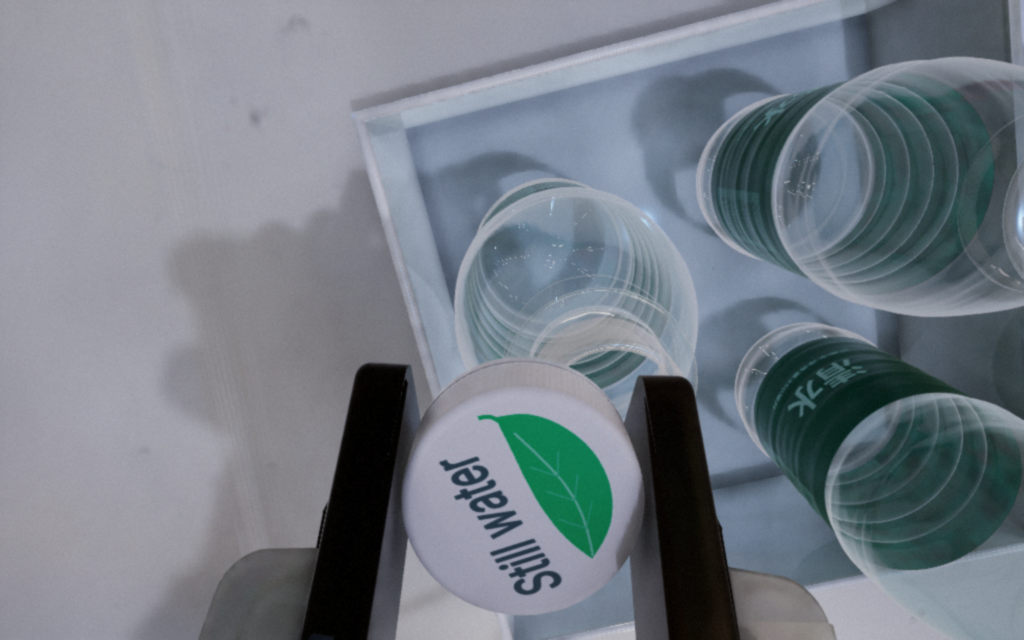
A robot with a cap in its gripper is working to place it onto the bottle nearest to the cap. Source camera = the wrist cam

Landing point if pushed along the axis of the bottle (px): [521, 449]
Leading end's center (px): [521, 462]
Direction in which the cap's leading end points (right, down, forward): [0.00, -0.16, 0.99]
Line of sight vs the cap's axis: 21.4 degrees
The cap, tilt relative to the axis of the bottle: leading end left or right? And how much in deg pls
Left, 0.9 degrees
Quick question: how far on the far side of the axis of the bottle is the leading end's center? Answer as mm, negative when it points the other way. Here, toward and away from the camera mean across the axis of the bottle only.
+2
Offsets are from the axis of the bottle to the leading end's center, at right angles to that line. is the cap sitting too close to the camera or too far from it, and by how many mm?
too far from the camera, 2 mm
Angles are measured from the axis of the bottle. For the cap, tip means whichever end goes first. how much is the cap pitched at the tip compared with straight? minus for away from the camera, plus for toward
-4.6°
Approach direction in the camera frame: [0.00, -0.24, 0.97]
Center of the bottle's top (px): [612, 417]
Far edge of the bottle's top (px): [625, 491]
